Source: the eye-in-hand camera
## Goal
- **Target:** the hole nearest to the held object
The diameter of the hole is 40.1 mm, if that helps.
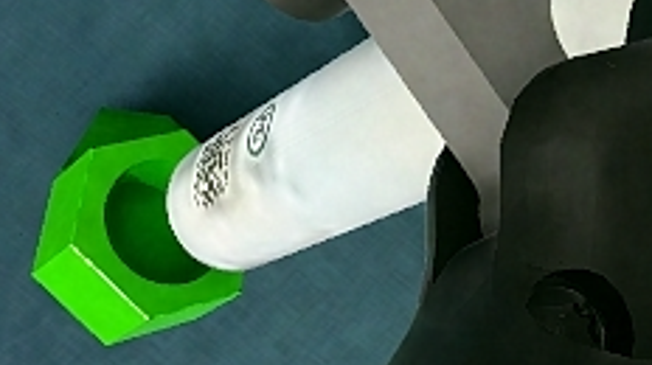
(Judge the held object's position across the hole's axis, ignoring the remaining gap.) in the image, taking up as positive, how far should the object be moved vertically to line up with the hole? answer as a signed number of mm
+4.2 mm
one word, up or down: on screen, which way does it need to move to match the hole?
up
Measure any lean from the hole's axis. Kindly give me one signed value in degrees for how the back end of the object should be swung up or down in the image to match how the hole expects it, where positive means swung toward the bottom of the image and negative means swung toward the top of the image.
-8°
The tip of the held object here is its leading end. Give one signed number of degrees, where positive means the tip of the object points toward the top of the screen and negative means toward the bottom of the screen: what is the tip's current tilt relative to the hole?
8
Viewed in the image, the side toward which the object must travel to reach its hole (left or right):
Left
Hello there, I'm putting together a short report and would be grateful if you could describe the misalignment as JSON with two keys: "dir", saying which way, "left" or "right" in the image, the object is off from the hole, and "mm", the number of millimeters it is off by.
{"dir": "right", "mm": 5.5}
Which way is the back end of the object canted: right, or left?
It's canted left.
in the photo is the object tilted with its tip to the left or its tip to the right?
right
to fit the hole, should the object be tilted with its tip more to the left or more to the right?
left
